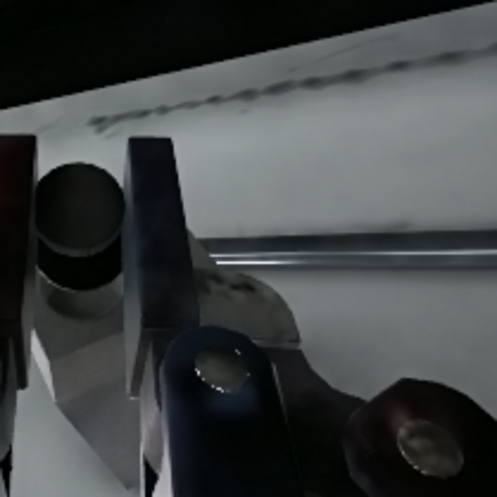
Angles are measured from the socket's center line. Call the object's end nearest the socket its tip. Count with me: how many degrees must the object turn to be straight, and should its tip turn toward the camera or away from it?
19 degrees, toward the camera.
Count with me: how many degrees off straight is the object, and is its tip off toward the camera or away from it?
19 degrees, away from the camera.
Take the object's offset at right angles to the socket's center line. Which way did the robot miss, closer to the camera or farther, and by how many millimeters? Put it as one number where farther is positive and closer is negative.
-10.5 mm
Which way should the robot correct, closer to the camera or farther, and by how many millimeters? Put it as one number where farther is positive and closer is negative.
+10.5 mm
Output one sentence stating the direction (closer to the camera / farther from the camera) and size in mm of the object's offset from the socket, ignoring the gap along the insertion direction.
The object is 10.5 mm closer to the camera.
